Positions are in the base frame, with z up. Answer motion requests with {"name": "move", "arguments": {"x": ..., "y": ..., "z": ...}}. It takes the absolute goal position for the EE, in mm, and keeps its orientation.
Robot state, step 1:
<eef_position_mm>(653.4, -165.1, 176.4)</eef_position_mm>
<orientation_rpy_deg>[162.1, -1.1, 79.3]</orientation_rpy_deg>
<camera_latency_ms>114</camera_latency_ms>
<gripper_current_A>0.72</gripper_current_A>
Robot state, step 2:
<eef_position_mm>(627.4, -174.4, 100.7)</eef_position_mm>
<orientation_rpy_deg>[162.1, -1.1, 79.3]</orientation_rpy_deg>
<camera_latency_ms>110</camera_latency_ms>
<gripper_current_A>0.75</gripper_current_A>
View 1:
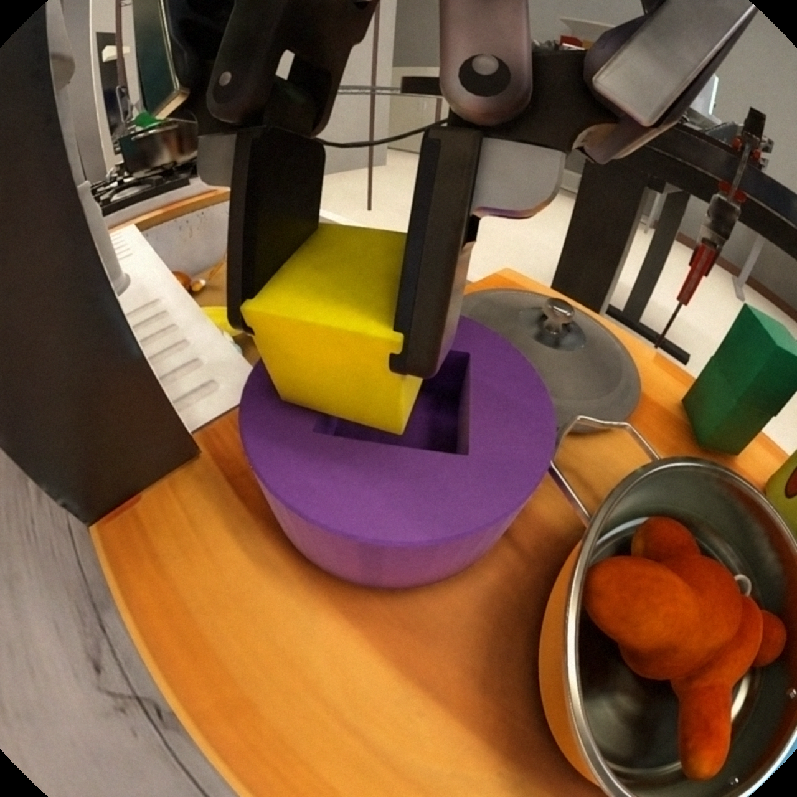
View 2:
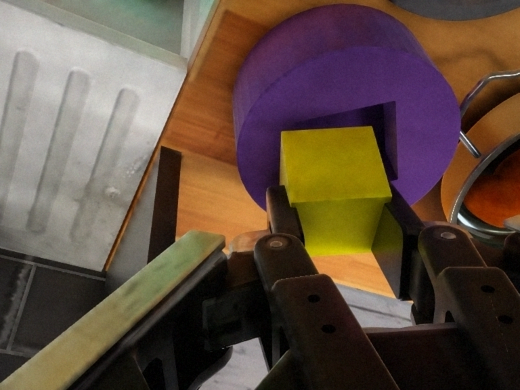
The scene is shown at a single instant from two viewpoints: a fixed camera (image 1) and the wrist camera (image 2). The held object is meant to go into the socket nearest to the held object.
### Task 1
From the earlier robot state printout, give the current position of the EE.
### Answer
(627.4, -174.4, 100.7)
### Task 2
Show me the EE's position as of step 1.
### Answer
(653.4, -165.1, 176.4)
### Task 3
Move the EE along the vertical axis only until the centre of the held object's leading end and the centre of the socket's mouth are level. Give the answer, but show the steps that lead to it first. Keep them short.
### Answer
Now at (627.4, -174.4, 100.7)
Move by (0.0, 0.0, -3.4)
x: 627.4 + 0.0 = 627.4
y: -174.4 + 0.0 = -174.4
z: 100.7 - 3.4 = 97.3
Final answer: {"name": "move", "arguments": {"x": 627.4, "y": -174.4, "z": 97.3}}
